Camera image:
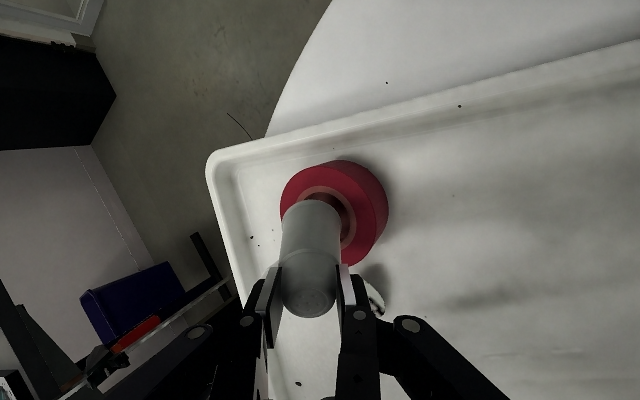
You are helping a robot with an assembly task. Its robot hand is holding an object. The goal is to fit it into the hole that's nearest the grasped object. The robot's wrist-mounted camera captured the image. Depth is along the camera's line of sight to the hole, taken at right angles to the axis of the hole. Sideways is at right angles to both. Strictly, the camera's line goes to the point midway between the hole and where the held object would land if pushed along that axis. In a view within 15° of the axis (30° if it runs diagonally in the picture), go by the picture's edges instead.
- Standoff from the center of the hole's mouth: 16 mm
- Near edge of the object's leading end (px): (332, 206)
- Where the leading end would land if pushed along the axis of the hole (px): (321, 218)
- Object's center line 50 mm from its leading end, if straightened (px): (270, 254)
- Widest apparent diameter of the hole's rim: 57 px
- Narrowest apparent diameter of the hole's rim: 47 px
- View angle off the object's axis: 32°
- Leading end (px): (311, 225)
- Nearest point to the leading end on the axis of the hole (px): (313, 226)
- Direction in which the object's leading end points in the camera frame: [-0.01, -0.45, 0.89]
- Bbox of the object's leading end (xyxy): [281, 198, 341, 249]
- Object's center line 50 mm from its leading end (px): (309, 271)
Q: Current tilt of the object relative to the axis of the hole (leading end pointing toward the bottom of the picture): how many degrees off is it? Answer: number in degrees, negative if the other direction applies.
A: -25
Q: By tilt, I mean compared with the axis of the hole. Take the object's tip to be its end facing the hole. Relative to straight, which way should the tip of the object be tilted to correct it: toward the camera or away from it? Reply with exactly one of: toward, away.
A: toward
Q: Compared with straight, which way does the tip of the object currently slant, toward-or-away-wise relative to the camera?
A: Away from the camera
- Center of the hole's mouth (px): (323, 219)
